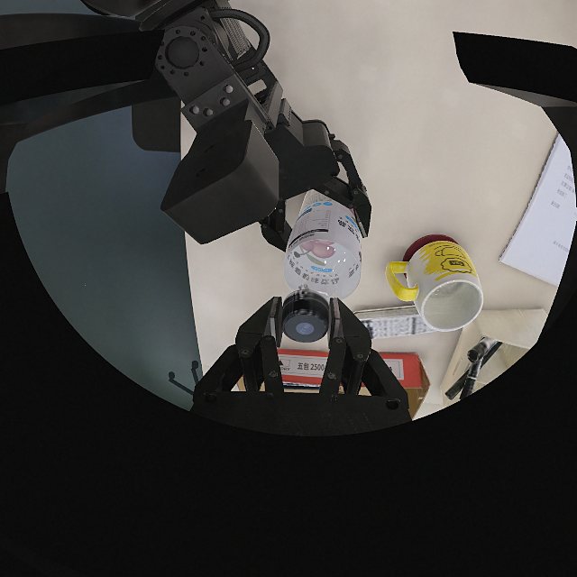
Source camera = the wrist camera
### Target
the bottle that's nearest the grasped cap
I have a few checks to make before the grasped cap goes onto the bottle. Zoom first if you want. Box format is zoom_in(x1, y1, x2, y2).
zoom_in(230, 240, 330, 340)
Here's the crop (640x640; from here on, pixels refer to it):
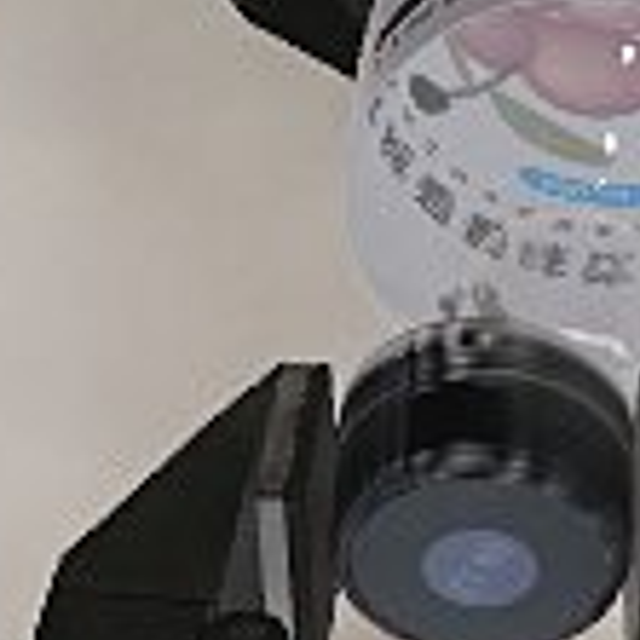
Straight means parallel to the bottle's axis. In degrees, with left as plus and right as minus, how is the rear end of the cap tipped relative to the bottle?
-5°
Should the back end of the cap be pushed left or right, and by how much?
Left, 5°
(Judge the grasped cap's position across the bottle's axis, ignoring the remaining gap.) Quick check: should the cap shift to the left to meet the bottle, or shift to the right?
It should shift to the right.
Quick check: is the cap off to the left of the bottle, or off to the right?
It's off to the left.
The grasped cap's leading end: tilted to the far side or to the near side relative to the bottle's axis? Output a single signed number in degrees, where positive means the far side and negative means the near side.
-2
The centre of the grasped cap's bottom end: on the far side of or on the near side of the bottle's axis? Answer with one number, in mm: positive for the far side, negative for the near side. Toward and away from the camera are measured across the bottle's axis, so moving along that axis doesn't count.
-5.0
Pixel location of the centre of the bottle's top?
(557, 413)
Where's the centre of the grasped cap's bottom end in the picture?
(485, 426)
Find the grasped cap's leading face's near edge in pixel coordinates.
(502, 313)
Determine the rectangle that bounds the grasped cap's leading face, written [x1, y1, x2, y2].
[338, 312, 635, 529]
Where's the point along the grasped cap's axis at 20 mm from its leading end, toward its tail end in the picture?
(478, 566)
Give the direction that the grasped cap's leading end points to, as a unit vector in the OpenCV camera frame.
[0.08, -0.65, 0.76]
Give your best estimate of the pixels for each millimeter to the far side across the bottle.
6.7
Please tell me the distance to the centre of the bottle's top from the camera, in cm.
21.2 cm
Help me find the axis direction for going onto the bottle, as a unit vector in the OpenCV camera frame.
[0.16, -0.62, 0.77]
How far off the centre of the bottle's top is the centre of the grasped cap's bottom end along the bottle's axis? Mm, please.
9.5 mm
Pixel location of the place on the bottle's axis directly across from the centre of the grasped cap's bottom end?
(549, 471)
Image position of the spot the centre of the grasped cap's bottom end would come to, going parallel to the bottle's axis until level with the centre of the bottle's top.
(496, 369)
